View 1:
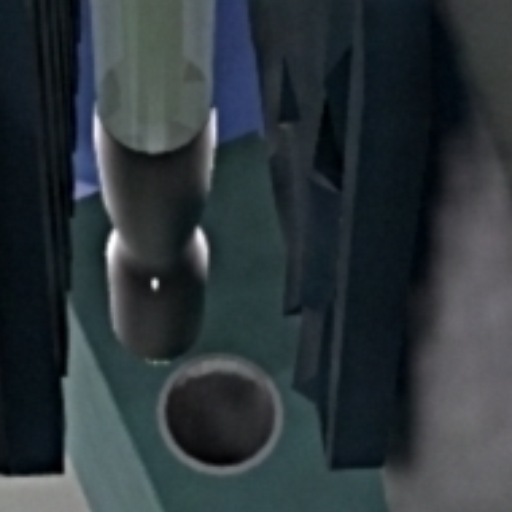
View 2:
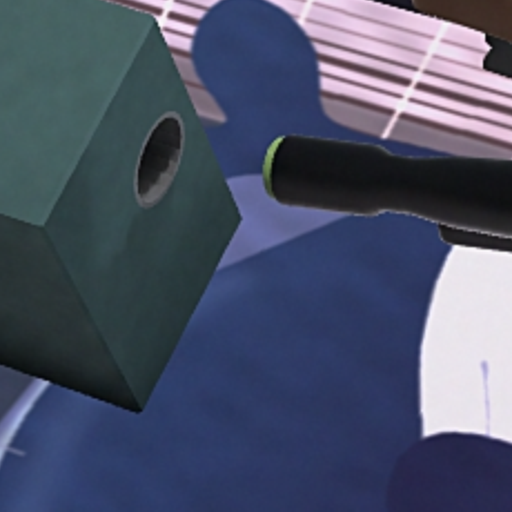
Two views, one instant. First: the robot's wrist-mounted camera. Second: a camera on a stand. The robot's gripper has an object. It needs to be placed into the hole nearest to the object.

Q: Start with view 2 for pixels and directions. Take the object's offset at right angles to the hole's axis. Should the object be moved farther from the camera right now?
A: No
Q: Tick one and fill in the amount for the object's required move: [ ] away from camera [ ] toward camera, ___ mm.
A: Toward camera, 5 mm
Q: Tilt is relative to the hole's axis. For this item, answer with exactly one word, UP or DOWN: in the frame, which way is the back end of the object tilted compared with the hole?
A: UP
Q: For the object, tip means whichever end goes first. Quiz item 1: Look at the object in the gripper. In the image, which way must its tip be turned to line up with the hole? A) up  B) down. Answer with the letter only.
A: A
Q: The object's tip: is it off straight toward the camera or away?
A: Away, by 9°.
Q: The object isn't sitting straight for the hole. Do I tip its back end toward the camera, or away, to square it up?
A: Away
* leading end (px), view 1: [158, 319]
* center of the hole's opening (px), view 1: [220, 411]
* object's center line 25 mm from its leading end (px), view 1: [156, 196]
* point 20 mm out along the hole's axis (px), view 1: [220, 287]
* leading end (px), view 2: [279, 168]
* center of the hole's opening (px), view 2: [159, 159]
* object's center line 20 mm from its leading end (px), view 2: [412, 185]
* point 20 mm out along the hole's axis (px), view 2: [293, 203]
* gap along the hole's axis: 15 mm
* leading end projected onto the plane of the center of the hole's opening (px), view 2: [182, 137]
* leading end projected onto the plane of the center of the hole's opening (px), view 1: [161, 407]
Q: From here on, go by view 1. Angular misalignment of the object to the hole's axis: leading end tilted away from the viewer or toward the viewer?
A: away
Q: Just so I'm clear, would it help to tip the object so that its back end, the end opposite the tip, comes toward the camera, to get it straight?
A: No
